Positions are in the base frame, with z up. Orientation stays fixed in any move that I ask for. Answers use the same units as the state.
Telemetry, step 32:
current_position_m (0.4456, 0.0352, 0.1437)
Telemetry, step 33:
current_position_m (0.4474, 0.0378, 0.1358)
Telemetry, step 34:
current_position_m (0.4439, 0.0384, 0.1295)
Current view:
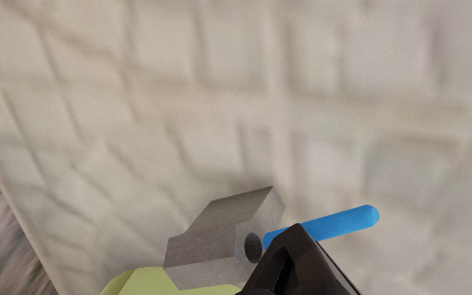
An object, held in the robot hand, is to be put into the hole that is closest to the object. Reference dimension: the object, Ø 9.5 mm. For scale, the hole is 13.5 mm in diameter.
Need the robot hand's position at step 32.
(0.4456, 0.0352, 0.1437)
